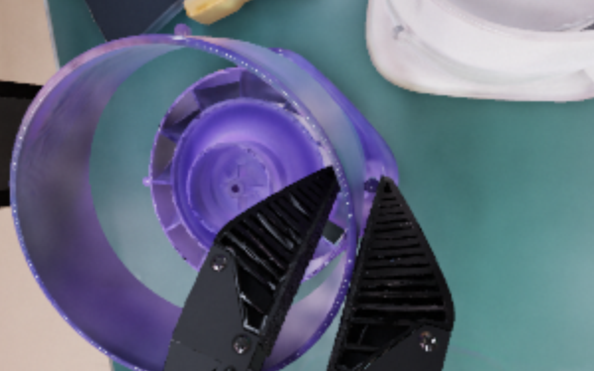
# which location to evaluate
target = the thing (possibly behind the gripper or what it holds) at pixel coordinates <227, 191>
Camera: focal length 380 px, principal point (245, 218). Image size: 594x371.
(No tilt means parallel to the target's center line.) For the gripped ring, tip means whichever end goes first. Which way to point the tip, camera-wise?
Toward the camera.
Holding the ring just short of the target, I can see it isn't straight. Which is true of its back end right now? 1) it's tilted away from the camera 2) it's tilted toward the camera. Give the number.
2
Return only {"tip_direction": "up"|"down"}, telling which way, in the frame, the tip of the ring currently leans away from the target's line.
{"tip_direction": "up"}
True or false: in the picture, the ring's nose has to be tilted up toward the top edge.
False
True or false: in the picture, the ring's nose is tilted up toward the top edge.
True
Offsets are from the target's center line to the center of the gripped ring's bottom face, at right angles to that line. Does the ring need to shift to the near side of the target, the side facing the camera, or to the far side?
far
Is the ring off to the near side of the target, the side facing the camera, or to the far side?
near
